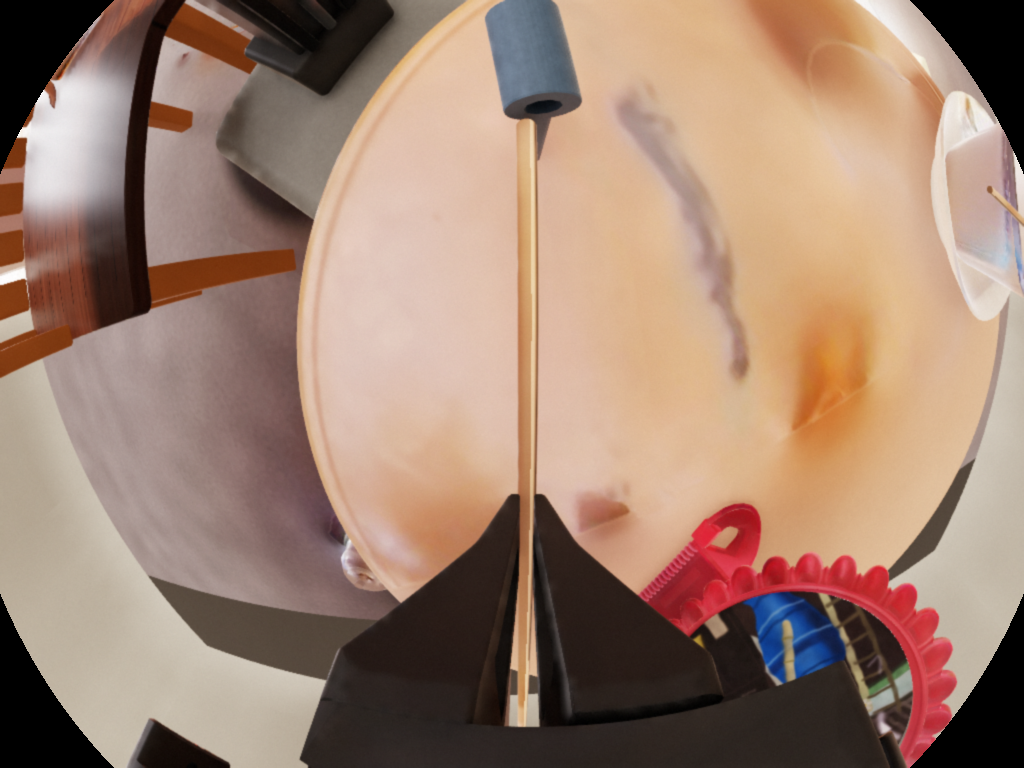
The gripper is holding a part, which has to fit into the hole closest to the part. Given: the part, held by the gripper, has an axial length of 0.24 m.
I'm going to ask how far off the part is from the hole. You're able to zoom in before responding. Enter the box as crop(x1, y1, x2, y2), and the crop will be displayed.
crop(440, 70, 580, 210)
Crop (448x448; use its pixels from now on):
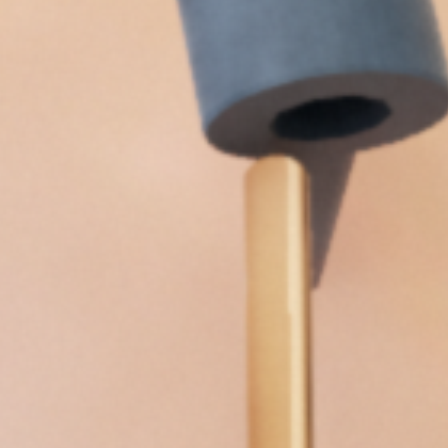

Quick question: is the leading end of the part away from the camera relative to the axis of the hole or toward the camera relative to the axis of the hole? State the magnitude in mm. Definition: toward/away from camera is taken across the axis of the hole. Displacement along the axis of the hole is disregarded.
away, 5.7 mm

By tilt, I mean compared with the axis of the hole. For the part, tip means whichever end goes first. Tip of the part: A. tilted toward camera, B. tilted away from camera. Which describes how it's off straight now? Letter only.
B

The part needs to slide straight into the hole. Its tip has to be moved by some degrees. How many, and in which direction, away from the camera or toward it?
11 degrees, toward the camera.

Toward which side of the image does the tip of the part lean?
Right

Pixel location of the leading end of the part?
(276, 167)

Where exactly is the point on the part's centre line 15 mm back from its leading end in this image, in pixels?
(278, 314)

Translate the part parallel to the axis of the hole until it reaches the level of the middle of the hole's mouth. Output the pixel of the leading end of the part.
(272, 149)

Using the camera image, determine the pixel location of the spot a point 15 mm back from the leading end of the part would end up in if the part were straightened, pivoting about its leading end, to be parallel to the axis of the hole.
(305, 321)
